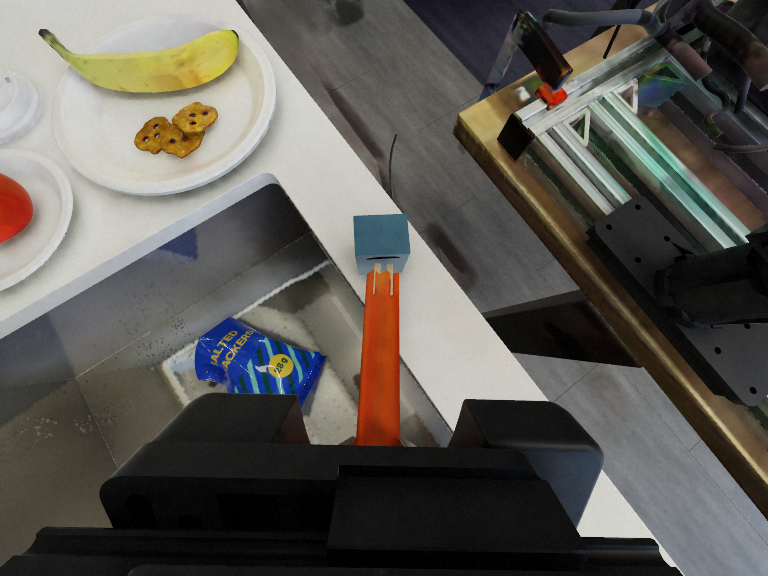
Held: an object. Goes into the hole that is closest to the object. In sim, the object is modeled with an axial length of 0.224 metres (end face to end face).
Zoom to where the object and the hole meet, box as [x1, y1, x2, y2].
[320, 250, 470, 400]
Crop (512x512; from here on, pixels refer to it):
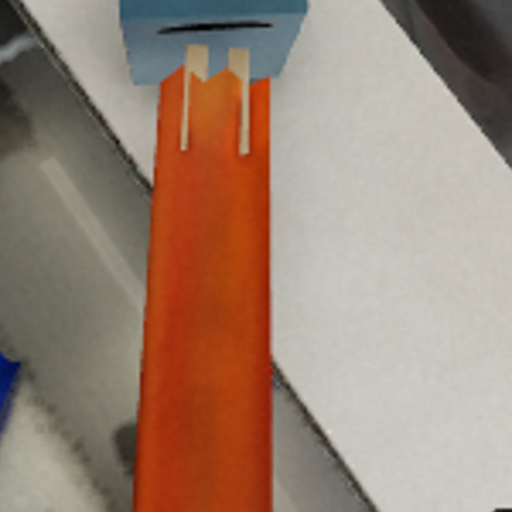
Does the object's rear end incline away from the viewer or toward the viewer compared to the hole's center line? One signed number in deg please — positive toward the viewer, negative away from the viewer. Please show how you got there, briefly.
If it were straight, the object would be seen about 73° from end-on
It's seen about 57° from end-on
Its rear end leans 73 - 57 = 16° toward the viewer, so its leading end points away from the viewer
Answer: 16
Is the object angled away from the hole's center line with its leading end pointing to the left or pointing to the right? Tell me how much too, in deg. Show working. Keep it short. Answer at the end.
Leading end at (217, 50)
50 mm back along its center line: (211, 250)
If it were straight, that would be at (233, 262)
The difference has a component of 20.2 px to the left
At about 4.6 px/mm, that's 20.2 / 4.6 = 4.4 mm
Its rear end leans asin(4.4 / 50) = 5° that way, so its leading end points to the right
Answer: 5° right
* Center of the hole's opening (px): (215, 26)
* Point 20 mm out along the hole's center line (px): (221, 109)
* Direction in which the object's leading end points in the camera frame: [0.03, -0.88, 0.47]
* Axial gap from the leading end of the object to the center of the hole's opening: 4.6 mm
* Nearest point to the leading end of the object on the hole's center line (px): (216, 45)
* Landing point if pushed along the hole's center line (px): (216, 31)
